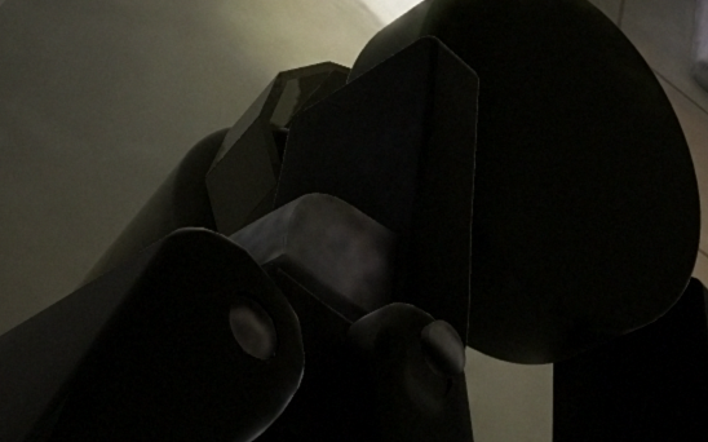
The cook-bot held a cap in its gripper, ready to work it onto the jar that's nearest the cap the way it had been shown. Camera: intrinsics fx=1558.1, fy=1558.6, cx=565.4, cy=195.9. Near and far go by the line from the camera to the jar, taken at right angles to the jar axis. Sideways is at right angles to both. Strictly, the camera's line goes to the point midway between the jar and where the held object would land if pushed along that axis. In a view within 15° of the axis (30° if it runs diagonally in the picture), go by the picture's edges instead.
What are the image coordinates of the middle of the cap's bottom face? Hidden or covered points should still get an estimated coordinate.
[488, 187]
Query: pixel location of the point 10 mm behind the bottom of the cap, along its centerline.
[545, 155]
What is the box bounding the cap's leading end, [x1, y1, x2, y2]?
[336, 17, 618, 367]
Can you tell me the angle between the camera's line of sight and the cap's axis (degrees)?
49 deg
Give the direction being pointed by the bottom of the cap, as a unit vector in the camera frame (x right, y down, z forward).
[-0.69, 0.36, 0.63]
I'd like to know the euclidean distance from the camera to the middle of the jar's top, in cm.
18.7 cm
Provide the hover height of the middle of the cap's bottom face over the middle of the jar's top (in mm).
7.7 mm
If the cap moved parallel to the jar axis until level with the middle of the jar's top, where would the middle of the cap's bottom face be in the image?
[448, 226]
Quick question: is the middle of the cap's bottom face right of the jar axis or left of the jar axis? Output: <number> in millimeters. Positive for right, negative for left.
+7.7
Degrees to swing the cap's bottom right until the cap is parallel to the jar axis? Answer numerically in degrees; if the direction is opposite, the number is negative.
+11
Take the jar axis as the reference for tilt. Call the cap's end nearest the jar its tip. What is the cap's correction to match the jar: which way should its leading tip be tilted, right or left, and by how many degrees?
Right, 11 degrees
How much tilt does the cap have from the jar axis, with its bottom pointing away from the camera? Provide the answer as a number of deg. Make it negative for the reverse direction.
+12
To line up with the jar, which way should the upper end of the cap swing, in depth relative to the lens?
Away from the lens
